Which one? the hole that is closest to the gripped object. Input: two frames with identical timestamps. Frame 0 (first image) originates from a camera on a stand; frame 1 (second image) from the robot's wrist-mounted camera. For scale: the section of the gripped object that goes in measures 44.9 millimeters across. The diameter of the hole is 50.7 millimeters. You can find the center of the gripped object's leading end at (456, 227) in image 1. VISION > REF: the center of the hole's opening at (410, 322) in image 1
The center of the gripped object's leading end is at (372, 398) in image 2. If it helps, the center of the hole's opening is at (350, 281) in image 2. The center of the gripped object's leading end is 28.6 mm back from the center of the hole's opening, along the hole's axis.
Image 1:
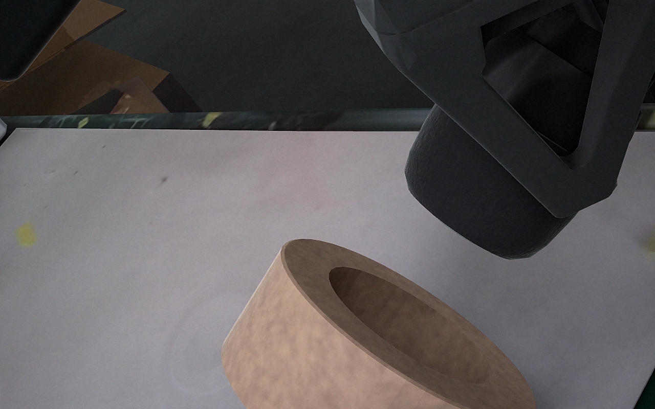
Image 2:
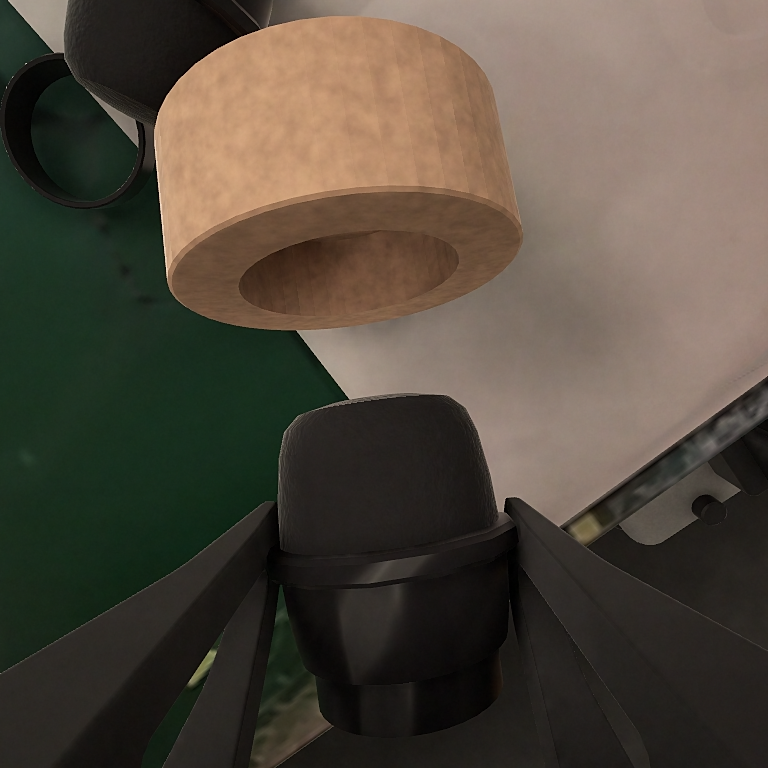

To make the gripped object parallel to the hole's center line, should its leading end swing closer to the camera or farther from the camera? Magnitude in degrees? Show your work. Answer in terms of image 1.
If it were straight, the gripped object would be seen about 80° from end-on
It's seen about 80° from end-on
Its tail end leans 80 - 80 = 0°
=> 0 degrees
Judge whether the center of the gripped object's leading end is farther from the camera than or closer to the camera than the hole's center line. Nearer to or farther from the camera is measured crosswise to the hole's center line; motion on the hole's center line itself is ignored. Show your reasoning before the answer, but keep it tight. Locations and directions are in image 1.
Image 1: leading end at (456, 227), hole at (410, 322)
Image 2: leading end at (372, 398), hole at (350, 281)
Let g be the gap along the axis, d the offset away from image 1's camera, and s the offset to the right in image 1
s ≈ -3.8 mm
In image 1 it looks 27.0 mm out along the axis: 0.96 g + 0.28 d = 27.0
In image 2 it looks 0.8 mm across the axis (right is positive): 0.81 d - 0.59 s = 0.8
Solving: g = 28.6 mm, d = -1.8 mm
=> closer
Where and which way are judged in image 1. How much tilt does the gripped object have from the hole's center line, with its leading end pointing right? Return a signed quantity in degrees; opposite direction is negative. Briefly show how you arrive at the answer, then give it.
Leading end at (456, 227)
50 mm back along its center line: (571, 64)
If it were straight, that would be at (566, 60)
The difference has a component of 6.1 px right
At about 4.09 px/mm, that's 6.1 / 4.09 = 1.5 mm
Its tail end leans asin(1.5 / 50) = 2° that way, so its leading end points left
=> -2
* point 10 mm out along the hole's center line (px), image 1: (431, 292)
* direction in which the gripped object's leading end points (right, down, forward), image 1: [-0.54, 0.81, 0.23]
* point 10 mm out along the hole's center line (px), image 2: (357, 322)
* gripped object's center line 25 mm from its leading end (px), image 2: (387, 515)
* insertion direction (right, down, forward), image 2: [-0.15, -0.98, 0.15]
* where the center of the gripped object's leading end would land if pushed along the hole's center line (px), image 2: (353, 274)
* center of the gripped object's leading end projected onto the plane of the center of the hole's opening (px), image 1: (397, 316)
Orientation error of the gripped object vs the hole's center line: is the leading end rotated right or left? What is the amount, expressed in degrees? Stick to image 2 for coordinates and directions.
1 degree right
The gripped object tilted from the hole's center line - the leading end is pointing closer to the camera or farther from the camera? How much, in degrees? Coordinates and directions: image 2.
1 degree closer
